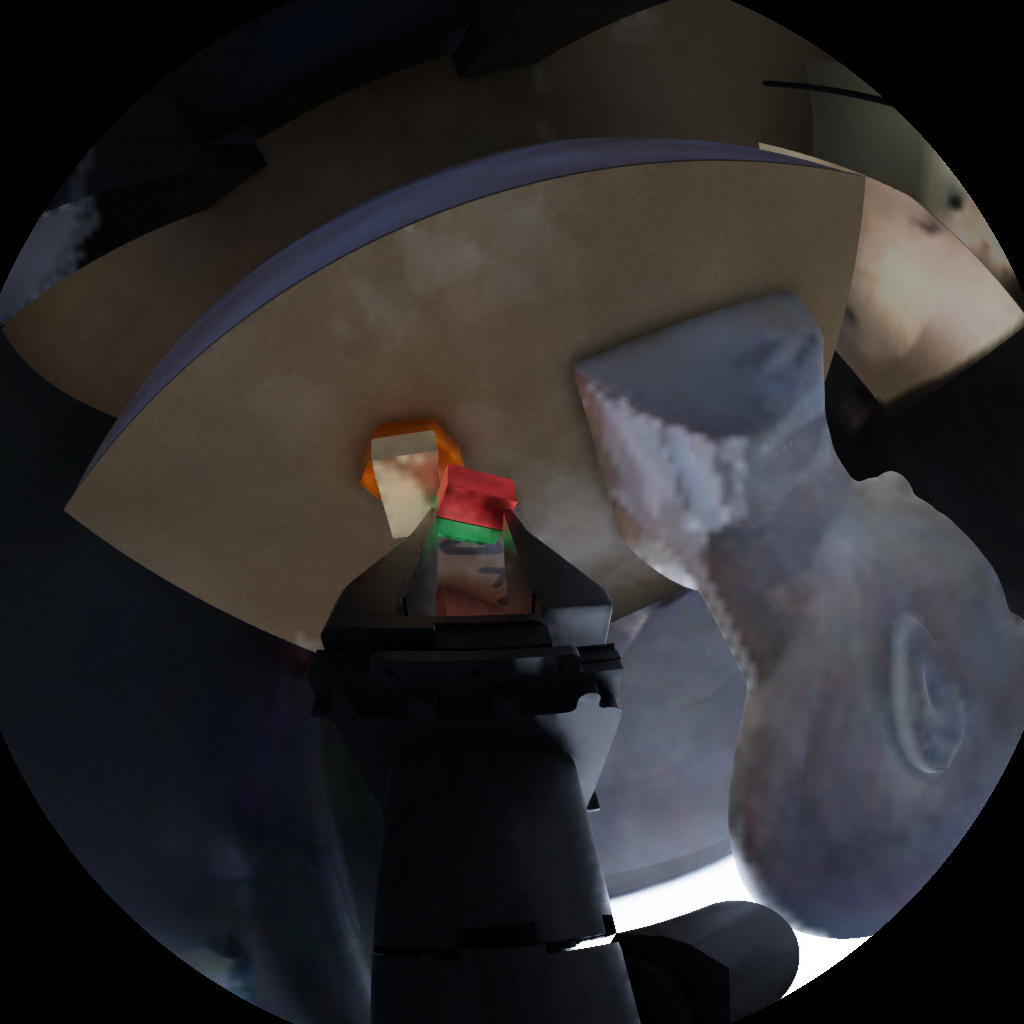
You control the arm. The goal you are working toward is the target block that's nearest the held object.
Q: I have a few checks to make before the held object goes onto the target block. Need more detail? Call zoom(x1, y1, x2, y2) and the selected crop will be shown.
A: zoom(300, 280, 610, 590)
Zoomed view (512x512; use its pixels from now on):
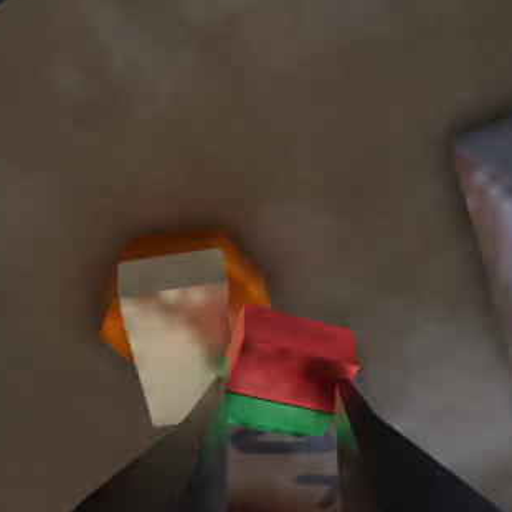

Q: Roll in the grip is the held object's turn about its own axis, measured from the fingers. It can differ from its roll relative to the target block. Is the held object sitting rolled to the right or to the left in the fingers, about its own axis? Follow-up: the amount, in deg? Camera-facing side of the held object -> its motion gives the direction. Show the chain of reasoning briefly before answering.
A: Across its leading end, its midline runs from (229, 341) to (334, 366)
Square in the fingers, that would run from (227, 356) to (338, 351)
So it's rolled about 20° to the right
So: right, 20 degrees

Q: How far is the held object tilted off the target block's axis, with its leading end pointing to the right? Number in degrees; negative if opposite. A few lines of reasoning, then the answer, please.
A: Leading end at (283, 354)
10 mm back along its center line: (284, 377)
If it were straight, that would be at (289, 381)
The difference has a component of 4.8 px to the left
At about 3.65 px/mm, that's 4.8 / 3.65 = 1.3 mm
Its tail end leans asin(1.3 / 10) = 7° that way, so its leading end points to the right
So: 7

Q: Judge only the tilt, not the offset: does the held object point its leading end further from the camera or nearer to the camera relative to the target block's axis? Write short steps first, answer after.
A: If it were straight, the held object would be seen about 49° from end-on
It's seen about 39° from end-on
Its tail end leans 49 - 39 = 10° nearer to the camera, so its leading end points further from the camera
So: further

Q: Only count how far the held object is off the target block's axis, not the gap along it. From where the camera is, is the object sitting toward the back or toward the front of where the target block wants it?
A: front

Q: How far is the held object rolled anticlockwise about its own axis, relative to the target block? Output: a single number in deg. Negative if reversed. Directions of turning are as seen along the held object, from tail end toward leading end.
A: -20
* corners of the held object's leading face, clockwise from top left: (243, 302), (353, 329), (318, 399), (217, 378)
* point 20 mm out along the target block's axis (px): (191, 419)
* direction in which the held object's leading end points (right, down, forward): [-0.12, -0.67, 0.74]
